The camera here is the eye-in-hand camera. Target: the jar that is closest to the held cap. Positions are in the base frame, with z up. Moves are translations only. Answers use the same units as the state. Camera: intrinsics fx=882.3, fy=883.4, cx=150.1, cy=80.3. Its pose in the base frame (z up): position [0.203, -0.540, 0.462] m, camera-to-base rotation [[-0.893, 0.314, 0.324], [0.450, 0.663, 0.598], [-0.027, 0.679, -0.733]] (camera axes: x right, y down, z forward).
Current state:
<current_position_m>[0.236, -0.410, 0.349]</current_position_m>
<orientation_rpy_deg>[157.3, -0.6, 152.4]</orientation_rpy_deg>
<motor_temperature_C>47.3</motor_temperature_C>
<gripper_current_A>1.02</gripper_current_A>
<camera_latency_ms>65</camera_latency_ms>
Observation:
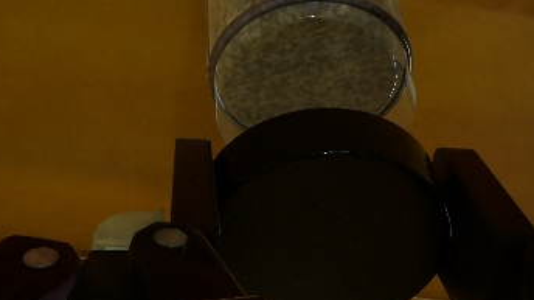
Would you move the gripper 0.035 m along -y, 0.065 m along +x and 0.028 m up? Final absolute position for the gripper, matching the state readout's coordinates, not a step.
[0.301, -0.445, 0.377]
